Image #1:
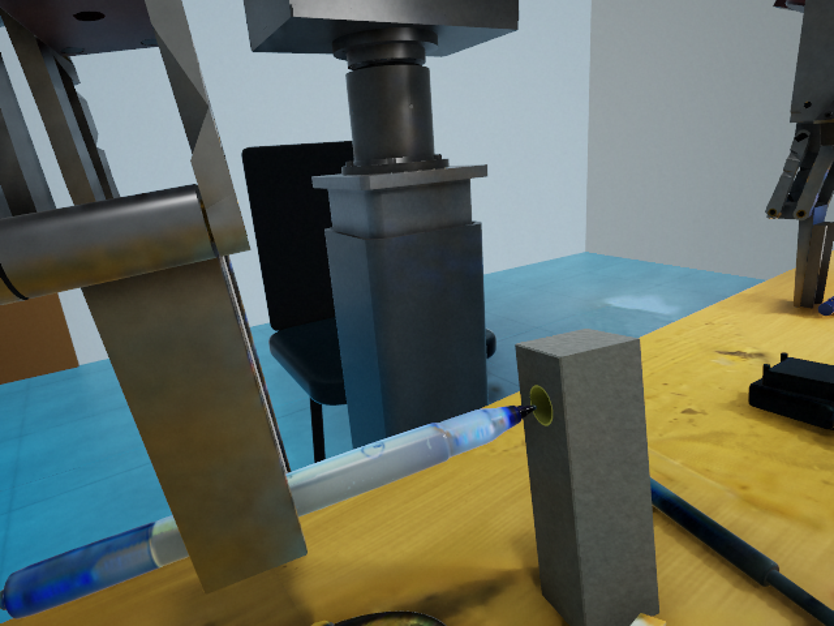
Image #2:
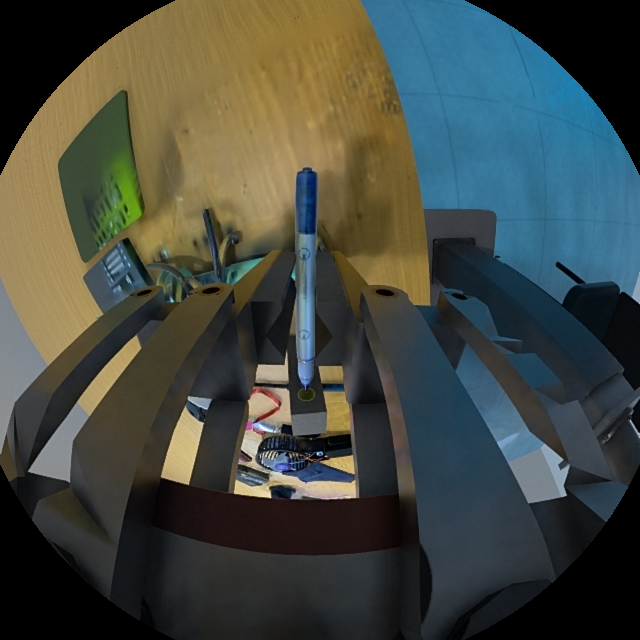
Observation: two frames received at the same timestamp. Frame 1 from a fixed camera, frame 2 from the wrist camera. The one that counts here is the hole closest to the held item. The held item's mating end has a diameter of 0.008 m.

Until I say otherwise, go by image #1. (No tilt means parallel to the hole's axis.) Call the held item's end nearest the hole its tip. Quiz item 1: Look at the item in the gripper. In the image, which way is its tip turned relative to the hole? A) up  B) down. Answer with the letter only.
A
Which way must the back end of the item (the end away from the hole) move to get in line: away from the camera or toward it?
Toward it
